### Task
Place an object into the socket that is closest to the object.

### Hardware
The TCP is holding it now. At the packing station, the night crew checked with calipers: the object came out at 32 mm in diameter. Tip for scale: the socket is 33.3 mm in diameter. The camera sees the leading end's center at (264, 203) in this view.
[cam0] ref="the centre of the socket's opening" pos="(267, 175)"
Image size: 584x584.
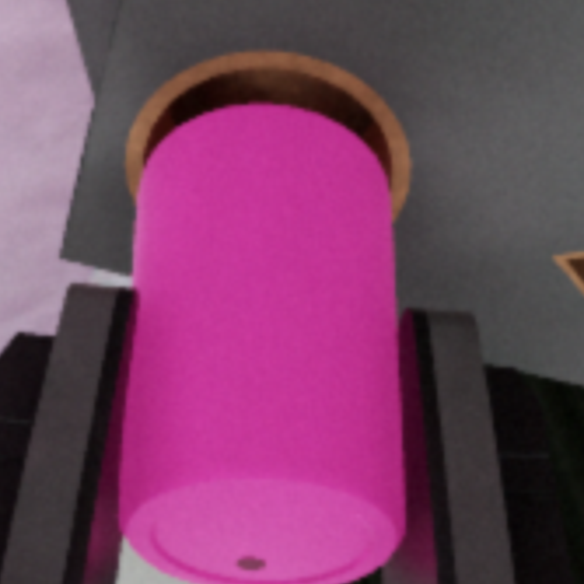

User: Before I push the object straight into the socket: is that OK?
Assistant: Not yet. Tilt the object's back end 5° closer to the camera, pivoting on its leading end. Then slide it straight in.
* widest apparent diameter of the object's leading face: 250 px
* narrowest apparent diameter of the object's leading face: 181 px
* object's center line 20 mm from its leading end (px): (259, 324)

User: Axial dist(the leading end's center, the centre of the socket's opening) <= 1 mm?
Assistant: no
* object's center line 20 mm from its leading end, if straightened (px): (258, 315)
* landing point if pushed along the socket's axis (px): (265, 175)
